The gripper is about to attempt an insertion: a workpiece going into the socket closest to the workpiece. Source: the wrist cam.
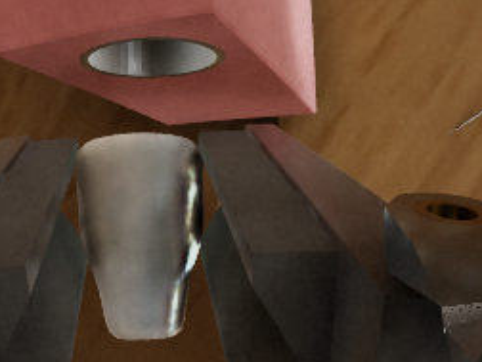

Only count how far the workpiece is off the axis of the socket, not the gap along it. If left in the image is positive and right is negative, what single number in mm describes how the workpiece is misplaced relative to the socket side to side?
+2.5 mm
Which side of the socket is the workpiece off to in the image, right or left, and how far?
Left, 2.5 mm
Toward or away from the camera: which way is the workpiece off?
Toward the camera
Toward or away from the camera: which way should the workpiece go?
Away from the camera
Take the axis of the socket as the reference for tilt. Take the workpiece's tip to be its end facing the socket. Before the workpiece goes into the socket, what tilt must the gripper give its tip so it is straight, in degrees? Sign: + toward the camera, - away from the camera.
+4°
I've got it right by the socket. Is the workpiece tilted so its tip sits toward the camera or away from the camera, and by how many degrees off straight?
Tip away from the camera, 4°
